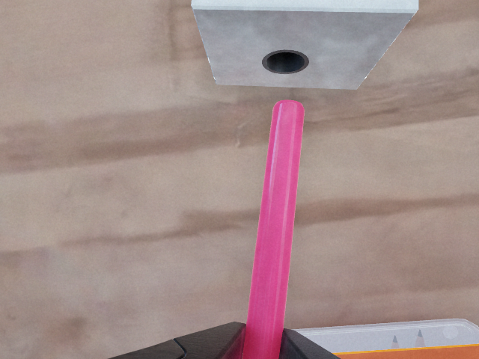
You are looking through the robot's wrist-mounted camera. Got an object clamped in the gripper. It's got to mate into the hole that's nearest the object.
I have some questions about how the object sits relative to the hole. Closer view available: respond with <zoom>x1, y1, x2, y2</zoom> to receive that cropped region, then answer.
<zoom>180, 0, 430, 250</zoom>
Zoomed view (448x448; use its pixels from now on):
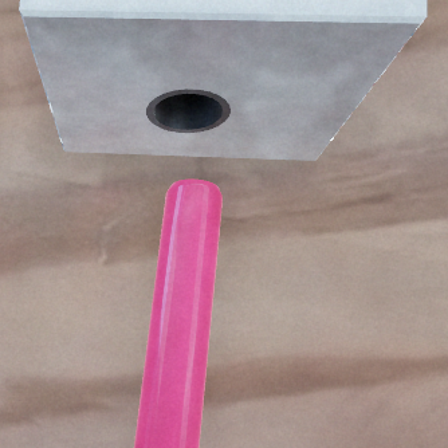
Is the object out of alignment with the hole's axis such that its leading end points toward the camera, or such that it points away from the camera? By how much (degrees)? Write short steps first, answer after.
If it were straight, the object would be seen about 68° from end-on
It's seen about 69° from end-on
Its tail end leans 69 - 68 = 1° away from the camera, so its leading end points toward the camera
So: Toward, 1°
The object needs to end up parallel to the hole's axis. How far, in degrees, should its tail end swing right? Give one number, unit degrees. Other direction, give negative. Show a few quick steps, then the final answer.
Leading end at (194, 188)
30 mm back along its center line: (175, 364)
If it were straight, that would be at (186, 365)
The difference has a component of 11.0 px left
At about 6.19 px/mm, that's 11.0 / 6.19 = 1.8 mm
Its tail end leans asin(1.8 / 30) = 3° that way, so its leading end points right
So: 3
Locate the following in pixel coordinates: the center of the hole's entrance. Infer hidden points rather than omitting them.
(187, 112)
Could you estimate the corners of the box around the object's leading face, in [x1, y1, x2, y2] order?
[166, 177, 223, 198]
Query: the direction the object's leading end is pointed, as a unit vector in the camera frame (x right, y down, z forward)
[0.12, -0.99, 0.10]
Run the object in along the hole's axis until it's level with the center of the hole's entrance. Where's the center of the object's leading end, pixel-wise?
(198, 110)
